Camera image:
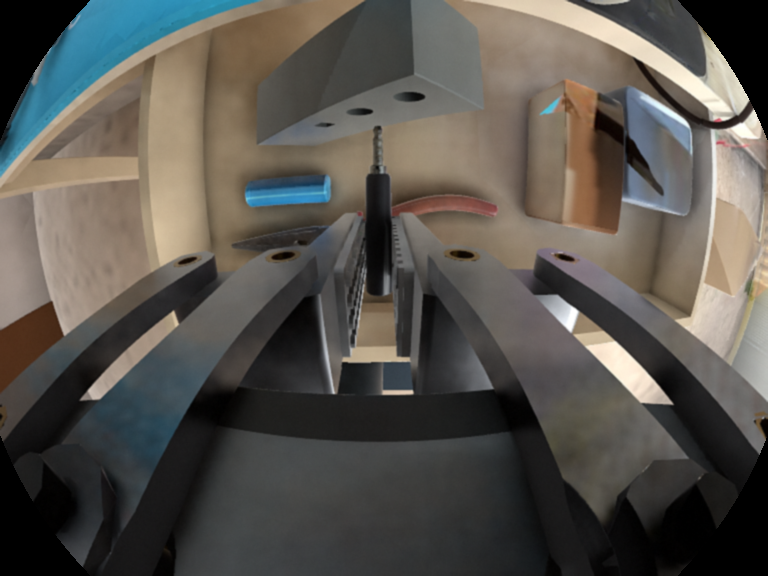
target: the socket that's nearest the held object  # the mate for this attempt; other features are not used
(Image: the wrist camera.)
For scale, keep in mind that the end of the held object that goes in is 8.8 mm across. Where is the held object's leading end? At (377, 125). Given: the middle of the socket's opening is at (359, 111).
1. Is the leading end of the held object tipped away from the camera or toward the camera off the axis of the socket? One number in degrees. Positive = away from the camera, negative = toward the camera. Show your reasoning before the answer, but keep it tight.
If it were straight, the held object would be seen about 77° from end-on
It's seen about 81° from end-on
Its tail end leans 81 - 77 = 4° away from the camera, so its leading end points toward the camera
Final answer: -4
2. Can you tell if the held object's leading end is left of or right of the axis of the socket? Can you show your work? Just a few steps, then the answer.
Leading end at (377, 125), socket at (359, 111)
Gap along the axis ≈ 5.8 mm
Pushed straight in, it lands at (377, 110)
Its miss has a component of 17.8 px right
Scale that way ≈ 2.91 px/mm
Offset = 17.8 / 2.91 = 6.1 mm
Final answer: Right
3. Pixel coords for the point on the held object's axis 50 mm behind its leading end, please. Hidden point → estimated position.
(379, 262)
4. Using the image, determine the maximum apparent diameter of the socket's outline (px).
27 px
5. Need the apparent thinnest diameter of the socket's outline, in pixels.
7 px
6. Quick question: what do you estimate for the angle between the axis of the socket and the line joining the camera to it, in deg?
74°
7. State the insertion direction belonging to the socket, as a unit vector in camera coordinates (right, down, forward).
[-0.01, -0.94, -0.33]
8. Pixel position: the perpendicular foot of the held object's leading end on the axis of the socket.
(359, 127)
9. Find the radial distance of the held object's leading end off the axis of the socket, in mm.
6.4 mm
